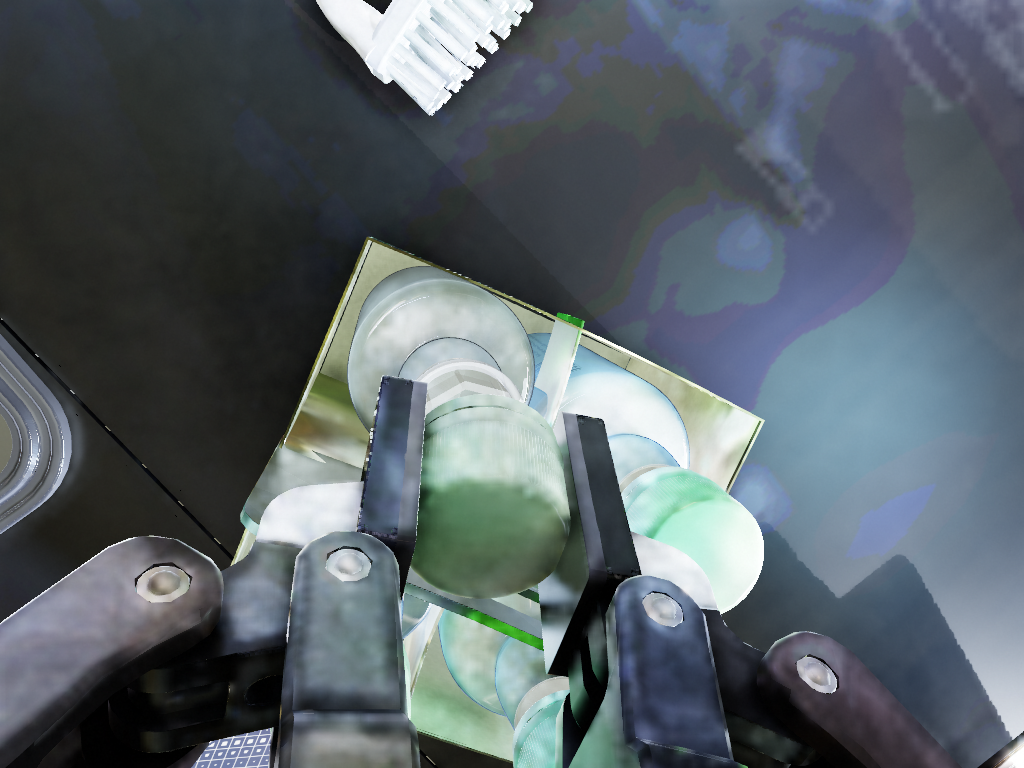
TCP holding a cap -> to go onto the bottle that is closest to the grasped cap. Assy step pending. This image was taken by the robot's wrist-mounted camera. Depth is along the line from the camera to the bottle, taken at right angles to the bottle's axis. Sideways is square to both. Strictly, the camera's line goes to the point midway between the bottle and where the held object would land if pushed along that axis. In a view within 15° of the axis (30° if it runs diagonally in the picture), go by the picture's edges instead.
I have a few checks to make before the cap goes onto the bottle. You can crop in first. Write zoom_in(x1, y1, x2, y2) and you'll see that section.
zoom_in(310, 290, 610, 590)
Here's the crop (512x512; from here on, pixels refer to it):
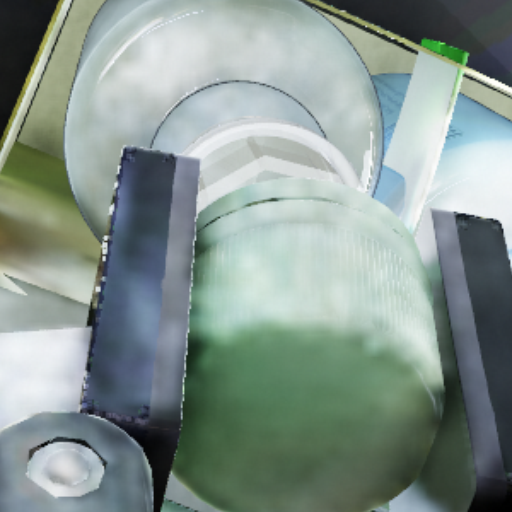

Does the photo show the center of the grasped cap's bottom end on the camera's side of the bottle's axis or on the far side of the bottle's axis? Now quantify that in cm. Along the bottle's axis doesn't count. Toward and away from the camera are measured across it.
Far side, 0.1 cm

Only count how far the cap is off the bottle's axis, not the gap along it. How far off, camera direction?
1 mm too far from the camera.

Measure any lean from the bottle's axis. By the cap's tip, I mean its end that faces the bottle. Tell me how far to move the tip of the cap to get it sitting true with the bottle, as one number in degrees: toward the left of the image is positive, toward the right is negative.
14°

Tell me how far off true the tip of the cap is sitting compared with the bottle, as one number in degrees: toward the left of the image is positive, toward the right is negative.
-14°

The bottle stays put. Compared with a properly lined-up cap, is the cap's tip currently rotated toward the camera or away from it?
The tip is rotated 19° toward the camera.

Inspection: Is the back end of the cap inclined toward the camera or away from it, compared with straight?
The back end is inclined 19° away from the camera.
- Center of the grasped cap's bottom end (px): (295, 283)
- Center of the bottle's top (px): (275, 253)
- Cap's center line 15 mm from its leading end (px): (298, 390)
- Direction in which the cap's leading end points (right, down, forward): [-0.05, -0.55, 0.84]
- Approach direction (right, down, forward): [-0.16, -0.18, 0.97]
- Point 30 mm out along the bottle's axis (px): (316, 344)
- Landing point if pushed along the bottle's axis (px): (283, 257)
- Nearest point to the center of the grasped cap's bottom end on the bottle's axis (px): (287, 279)
